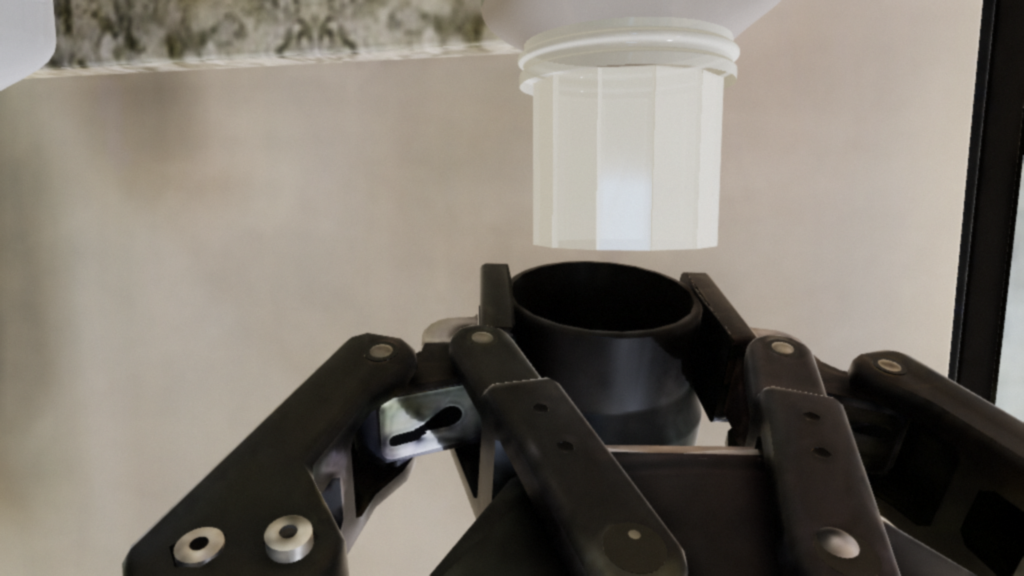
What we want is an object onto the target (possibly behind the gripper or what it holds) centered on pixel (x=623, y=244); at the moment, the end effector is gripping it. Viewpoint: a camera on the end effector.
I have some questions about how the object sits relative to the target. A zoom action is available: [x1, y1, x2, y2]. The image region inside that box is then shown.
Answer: [380, 126, 830, 576]
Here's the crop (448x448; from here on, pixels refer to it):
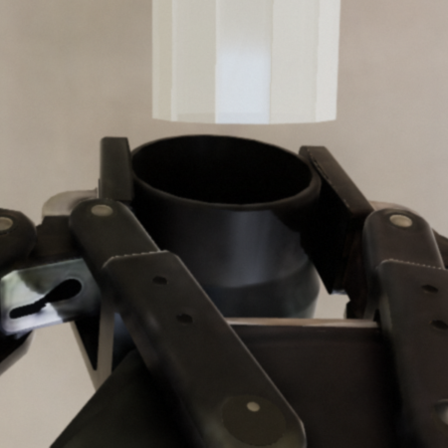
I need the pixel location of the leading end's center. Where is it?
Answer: x=220, y=165
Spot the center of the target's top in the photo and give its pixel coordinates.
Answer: x=242, y=117
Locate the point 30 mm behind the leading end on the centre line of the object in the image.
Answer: x=211, y=273
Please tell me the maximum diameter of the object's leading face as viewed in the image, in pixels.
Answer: 200 px
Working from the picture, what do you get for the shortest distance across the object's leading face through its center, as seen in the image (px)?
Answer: 74 px
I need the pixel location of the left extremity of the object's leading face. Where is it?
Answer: x=123, y=157
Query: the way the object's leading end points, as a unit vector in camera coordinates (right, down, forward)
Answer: [0.02, -0.93, -0.37]
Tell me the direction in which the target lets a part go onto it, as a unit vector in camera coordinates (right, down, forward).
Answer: [0.00, -0.99, -0.13]
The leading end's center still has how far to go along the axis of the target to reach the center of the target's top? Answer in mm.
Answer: 11.6 mm
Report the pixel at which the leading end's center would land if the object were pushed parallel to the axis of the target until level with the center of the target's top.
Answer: x=221, y=116
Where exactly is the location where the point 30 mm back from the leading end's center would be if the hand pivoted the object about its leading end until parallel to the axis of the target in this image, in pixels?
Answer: x=217, y=286
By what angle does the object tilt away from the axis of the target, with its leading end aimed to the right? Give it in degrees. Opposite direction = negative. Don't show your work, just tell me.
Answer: 3
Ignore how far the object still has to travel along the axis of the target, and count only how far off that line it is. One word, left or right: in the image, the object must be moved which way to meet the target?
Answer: right
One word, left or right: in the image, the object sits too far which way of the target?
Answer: left
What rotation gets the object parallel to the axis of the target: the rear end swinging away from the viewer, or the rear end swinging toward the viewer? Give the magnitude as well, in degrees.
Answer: toward, 14°
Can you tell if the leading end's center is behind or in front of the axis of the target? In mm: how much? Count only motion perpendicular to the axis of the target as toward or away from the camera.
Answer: Hard to tell from this view: probably between 10.0 mm in front and 5.0 mm behind. A closer look or another angle would help.
